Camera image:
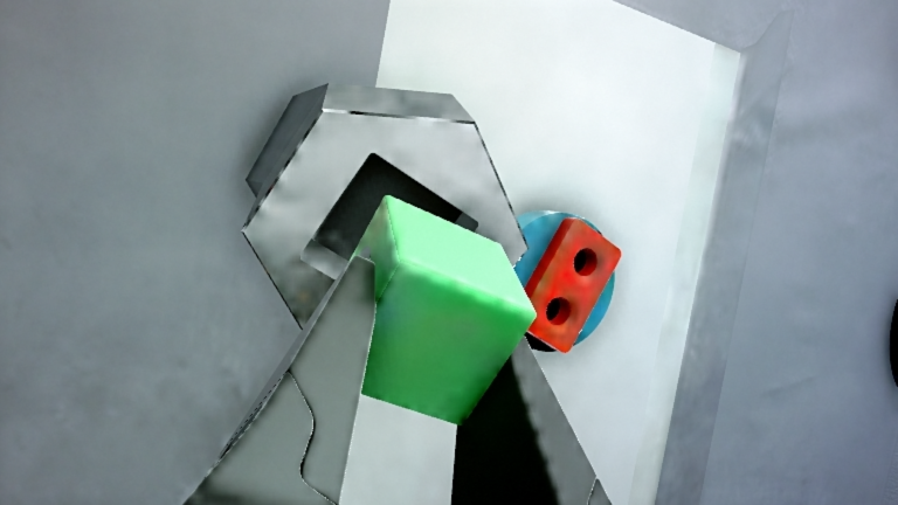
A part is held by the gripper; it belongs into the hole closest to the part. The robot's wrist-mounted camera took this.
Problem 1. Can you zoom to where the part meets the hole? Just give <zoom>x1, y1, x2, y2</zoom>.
<zoom>220, 80, 580, 440</zoom>
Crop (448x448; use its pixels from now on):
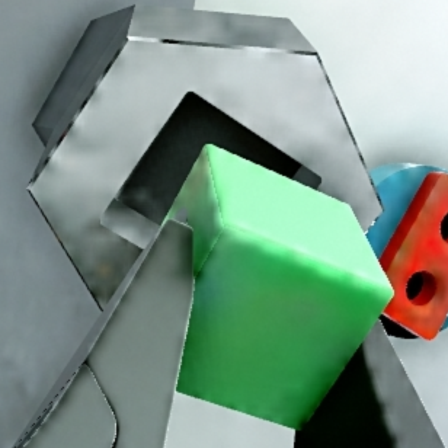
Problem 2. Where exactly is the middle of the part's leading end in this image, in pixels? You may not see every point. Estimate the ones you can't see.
(241, 240)
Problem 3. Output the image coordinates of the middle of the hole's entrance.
(211, 200)
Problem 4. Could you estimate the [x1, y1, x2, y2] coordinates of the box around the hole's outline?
[96, 88, 324, 301]
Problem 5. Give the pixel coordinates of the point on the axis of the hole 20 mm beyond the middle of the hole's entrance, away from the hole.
(217, 243)
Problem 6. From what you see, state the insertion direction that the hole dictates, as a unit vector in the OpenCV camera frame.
[-0.12, -0.36, 0.92]
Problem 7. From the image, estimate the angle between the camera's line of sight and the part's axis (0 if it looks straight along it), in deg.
30.4°
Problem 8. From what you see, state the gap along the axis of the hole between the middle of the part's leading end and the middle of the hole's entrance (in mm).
17 mm
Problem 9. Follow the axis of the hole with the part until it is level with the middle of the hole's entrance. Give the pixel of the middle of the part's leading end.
(234, 205)
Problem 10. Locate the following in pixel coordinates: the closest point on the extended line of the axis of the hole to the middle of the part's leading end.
(216, 235)
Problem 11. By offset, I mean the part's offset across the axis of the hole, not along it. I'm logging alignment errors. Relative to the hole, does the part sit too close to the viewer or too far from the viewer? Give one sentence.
It sits too far from the viewer.
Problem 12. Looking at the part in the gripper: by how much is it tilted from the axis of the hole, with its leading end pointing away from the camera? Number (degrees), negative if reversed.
-7.0
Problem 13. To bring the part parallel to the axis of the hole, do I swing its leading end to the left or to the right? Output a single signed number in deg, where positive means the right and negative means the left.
+1.8
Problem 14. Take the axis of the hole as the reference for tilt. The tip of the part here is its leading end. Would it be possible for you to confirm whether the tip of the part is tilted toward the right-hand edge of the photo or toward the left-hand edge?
It is tilted toward the left-hand edge.
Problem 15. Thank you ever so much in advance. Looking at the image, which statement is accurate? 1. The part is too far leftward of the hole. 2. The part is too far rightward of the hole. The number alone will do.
2
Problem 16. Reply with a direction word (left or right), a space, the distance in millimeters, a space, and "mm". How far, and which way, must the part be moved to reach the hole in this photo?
left 4 mm
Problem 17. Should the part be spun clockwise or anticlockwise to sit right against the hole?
clockwise
